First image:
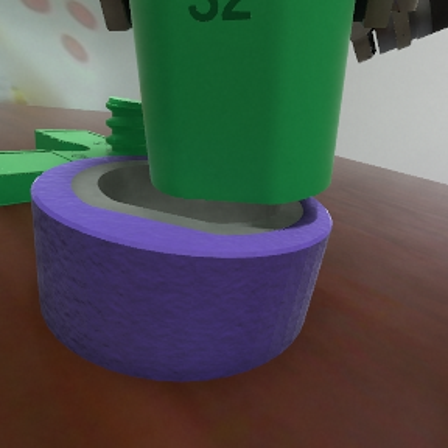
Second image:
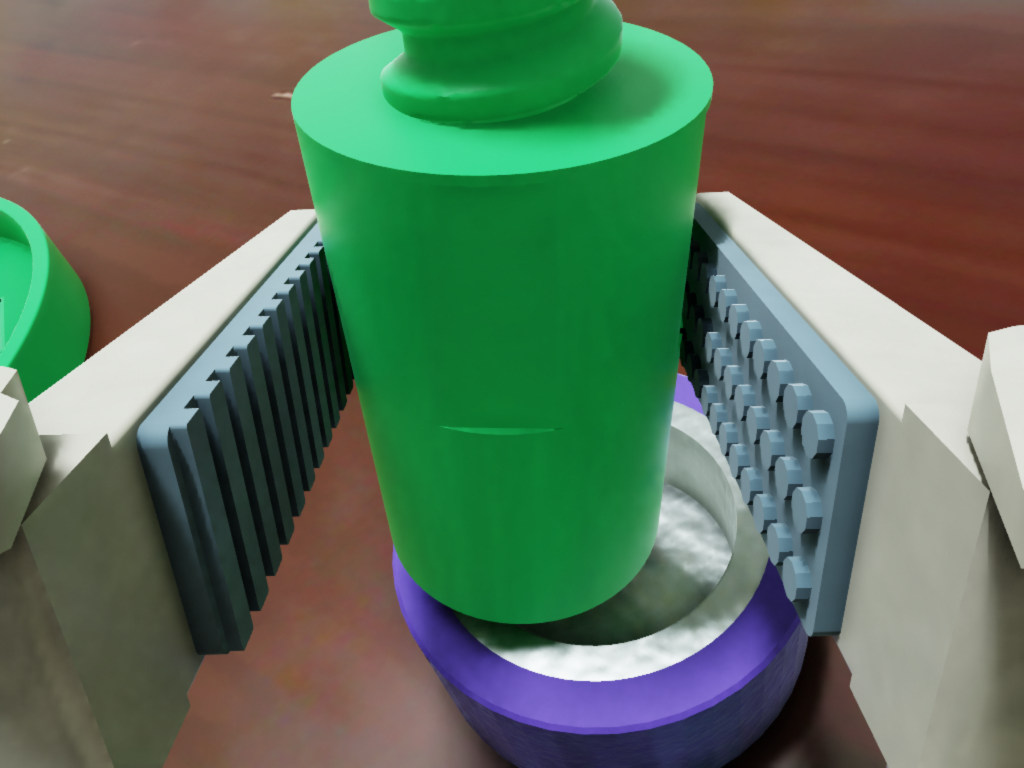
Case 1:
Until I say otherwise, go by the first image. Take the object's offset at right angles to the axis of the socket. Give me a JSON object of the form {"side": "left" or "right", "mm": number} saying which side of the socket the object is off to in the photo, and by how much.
{"side": "right", "mm": 10.6}
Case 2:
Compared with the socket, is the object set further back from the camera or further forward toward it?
Further forward
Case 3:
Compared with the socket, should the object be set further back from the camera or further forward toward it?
Further back
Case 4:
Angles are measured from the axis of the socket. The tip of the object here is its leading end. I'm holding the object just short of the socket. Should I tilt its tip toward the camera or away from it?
Toward the camera.
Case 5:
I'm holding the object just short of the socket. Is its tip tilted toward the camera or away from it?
Away from the camera.
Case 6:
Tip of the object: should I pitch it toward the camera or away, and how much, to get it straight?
Toward, 3°
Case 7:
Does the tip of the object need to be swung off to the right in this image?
No.
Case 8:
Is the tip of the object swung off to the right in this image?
Yes.
